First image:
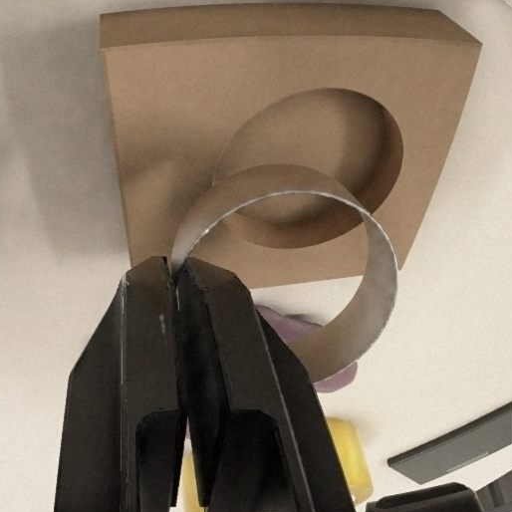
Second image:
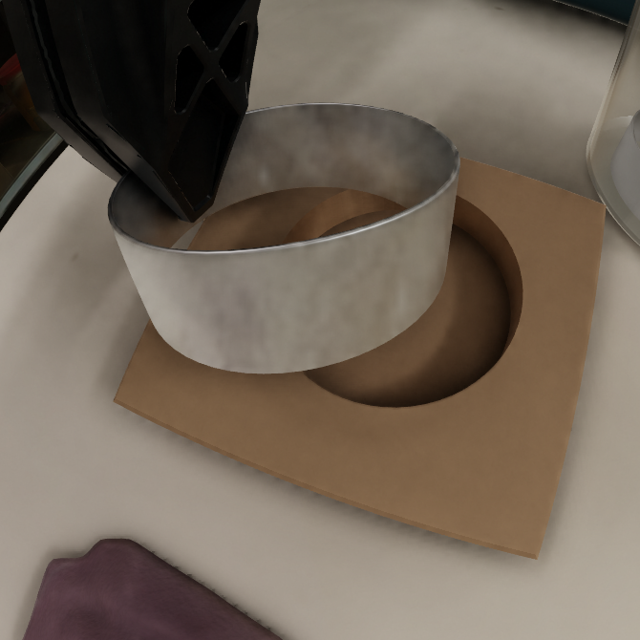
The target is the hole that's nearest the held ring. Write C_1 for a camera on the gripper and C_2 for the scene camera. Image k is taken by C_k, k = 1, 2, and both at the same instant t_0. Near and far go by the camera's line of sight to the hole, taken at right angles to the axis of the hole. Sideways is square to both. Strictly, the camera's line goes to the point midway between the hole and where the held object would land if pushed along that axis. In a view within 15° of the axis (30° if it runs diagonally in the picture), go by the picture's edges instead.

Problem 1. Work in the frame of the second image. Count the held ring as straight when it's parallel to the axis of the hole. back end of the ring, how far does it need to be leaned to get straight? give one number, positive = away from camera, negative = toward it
-21.2°

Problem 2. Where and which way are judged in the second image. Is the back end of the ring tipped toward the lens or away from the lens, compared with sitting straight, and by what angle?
Away from the lens, 21.2°

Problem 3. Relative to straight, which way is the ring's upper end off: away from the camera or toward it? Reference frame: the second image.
Its upper end is off away from the camera.

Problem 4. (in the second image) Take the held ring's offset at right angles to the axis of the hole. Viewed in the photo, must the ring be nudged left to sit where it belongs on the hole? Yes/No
No

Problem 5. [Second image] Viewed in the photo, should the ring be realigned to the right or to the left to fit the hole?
Right

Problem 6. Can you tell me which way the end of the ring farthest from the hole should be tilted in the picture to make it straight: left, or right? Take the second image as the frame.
Left

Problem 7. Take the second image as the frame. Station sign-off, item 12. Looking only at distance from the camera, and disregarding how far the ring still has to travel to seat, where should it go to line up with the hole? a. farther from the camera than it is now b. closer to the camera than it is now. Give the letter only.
a
